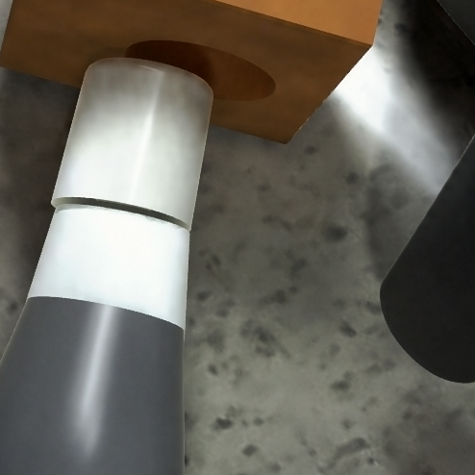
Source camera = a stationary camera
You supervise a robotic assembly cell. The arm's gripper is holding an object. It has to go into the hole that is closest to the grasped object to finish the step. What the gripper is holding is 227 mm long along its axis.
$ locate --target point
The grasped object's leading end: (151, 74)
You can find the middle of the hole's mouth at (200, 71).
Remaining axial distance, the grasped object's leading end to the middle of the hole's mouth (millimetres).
3.4 mm
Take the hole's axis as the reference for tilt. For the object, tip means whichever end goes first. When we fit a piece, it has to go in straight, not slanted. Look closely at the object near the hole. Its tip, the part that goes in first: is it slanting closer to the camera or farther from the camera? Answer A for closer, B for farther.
A
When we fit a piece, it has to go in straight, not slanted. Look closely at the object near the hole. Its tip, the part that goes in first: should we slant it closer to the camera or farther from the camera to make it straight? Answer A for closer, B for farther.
B
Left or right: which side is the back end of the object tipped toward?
Right
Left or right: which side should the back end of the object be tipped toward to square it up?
Left
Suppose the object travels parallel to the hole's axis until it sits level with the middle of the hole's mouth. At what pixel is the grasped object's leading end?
(154, 61)
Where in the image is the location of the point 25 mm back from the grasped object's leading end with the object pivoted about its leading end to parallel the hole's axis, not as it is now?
(127, 172)
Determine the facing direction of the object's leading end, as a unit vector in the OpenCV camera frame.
[0.17, -0.96, 0.23]
